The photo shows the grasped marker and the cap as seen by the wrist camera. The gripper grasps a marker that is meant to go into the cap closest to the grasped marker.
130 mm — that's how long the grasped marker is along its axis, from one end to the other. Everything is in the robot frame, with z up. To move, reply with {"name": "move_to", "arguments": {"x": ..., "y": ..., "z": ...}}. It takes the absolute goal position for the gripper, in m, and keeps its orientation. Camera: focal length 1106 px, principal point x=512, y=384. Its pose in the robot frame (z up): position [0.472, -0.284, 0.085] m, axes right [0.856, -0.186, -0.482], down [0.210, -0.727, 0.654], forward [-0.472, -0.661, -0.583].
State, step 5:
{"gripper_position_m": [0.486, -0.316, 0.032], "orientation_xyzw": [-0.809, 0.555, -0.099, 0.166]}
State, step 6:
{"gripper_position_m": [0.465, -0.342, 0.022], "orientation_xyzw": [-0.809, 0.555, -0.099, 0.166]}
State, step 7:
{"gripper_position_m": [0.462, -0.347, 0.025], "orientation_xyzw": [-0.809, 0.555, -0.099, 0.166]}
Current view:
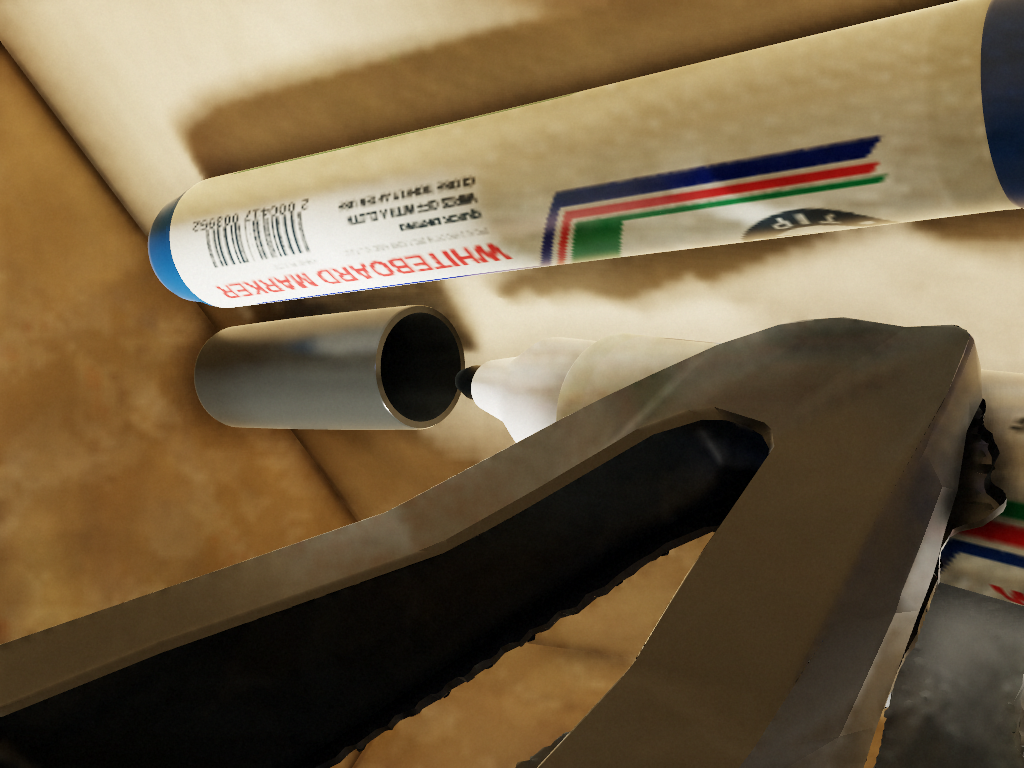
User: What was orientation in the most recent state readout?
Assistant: [-0.809, 0.555, -0.099, 0.166]

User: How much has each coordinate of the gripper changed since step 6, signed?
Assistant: [-0.003, -0.005, 0.003]

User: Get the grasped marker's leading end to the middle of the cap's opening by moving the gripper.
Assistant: {"name": "move_to", "arguments": {"x": 0.455, "y": -0.348, "z": 0.024}}
